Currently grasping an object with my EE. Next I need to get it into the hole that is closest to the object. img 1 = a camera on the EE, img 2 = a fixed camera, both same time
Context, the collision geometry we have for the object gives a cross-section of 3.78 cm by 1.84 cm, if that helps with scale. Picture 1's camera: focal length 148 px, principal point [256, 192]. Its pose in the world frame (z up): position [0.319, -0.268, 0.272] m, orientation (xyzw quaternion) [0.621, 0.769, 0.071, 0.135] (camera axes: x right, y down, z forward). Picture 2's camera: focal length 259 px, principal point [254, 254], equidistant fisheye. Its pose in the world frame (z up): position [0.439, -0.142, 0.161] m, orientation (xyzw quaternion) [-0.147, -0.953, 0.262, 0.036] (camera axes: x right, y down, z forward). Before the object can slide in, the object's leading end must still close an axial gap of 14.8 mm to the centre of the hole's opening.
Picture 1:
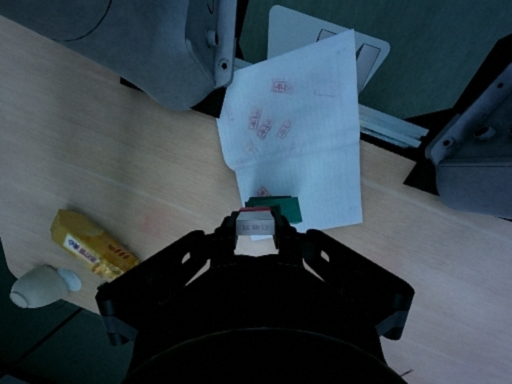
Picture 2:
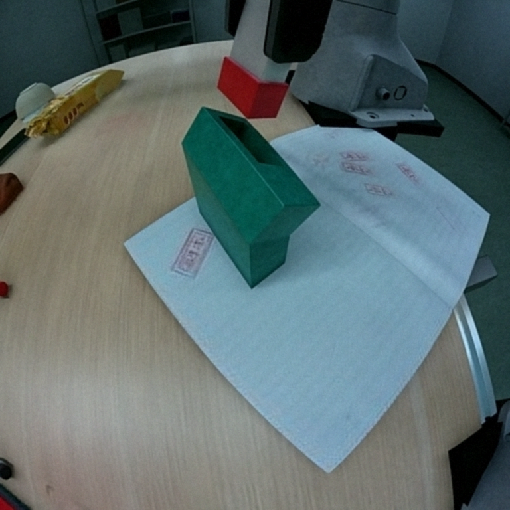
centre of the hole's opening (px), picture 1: [266, 212]
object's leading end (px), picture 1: [255, 214]
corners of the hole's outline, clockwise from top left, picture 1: [250, 205], [279, 203], [282, 218], [252, 221]
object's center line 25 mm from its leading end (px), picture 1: [255, 218]
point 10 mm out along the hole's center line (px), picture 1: [266, 210]
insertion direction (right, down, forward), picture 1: [-0.02, 0.33, 0.94]
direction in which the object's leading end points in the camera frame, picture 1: [-0.01, -0.03, 1.00]
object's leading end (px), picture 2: [245, 101]
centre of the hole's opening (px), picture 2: [250, 139]
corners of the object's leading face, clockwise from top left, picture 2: [216, 87], [243, 87], [276, 118], [246, 119]
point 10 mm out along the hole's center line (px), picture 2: [261, 126]
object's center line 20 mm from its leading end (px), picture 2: [254, 70]
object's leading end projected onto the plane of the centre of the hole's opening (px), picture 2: [230, 122]
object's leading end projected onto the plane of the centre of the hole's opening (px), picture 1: [255, 216]
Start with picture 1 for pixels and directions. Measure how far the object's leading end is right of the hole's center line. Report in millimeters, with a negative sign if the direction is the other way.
-15.9
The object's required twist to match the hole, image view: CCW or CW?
CCW
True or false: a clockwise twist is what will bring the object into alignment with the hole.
False
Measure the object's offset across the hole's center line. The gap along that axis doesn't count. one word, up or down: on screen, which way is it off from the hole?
down
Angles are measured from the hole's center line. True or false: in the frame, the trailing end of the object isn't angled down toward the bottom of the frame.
False
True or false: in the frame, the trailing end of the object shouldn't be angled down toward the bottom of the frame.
True
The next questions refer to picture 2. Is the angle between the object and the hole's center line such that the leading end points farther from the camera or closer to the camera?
farther
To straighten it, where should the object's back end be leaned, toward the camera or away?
It should be leaned away from the camera.
